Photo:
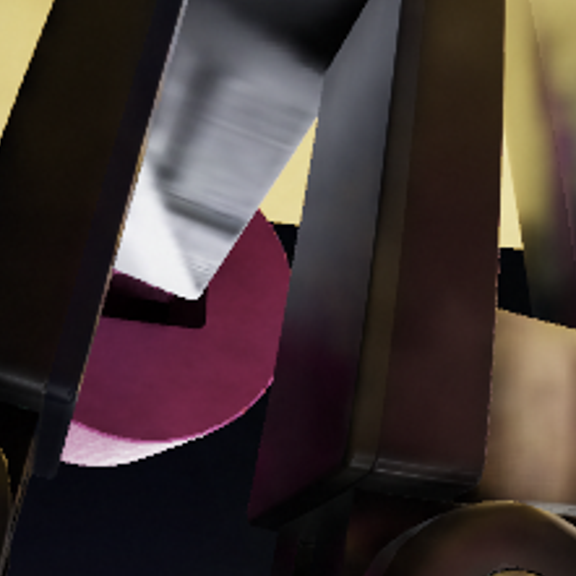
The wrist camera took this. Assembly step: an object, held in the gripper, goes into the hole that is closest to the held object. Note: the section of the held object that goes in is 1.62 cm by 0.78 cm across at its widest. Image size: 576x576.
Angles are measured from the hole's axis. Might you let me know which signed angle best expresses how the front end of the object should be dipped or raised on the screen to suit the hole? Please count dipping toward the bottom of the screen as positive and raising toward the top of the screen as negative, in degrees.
+2°
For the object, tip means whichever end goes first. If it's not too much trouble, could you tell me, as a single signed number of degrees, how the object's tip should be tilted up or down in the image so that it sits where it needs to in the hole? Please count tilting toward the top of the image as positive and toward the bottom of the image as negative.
-2°
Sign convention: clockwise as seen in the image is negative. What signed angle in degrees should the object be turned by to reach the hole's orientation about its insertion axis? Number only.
16
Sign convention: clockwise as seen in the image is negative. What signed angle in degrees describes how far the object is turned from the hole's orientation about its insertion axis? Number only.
-16
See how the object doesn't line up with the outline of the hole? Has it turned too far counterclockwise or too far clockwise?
clockwise
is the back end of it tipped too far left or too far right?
left
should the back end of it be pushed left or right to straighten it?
right
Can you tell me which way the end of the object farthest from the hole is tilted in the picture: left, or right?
Left
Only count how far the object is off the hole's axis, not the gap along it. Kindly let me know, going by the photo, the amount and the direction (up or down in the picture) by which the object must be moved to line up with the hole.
Down, 4.2 mm
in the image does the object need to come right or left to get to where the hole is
left
